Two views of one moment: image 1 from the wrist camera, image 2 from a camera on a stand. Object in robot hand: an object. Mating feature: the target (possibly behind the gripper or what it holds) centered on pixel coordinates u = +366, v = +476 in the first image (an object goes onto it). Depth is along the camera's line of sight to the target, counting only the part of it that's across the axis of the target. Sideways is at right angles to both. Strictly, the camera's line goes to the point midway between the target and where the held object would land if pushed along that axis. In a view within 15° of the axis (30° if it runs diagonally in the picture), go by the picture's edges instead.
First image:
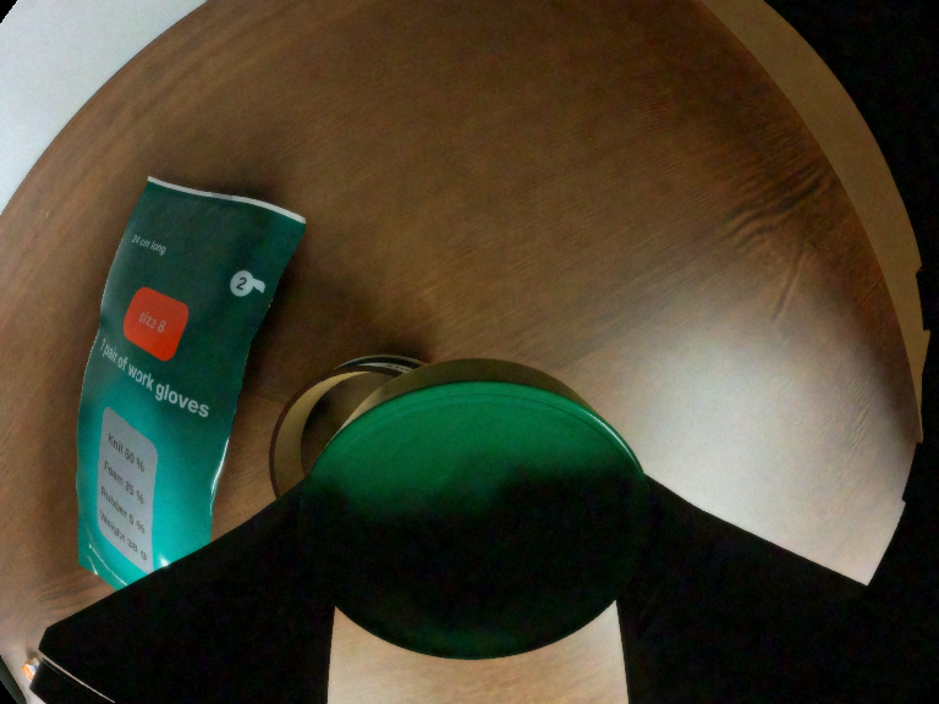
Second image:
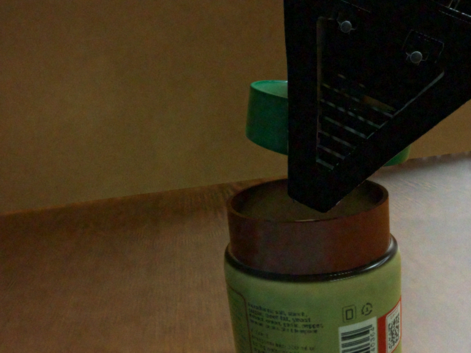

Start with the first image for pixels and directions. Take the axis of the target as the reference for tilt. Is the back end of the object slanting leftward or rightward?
It slants rightward.

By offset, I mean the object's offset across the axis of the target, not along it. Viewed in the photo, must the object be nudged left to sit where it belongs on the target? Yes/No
Yes

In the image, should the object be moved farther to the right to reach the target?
No

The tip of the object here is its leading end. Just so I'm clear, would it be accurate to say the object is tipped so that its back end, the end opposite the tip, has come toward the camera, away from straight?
No
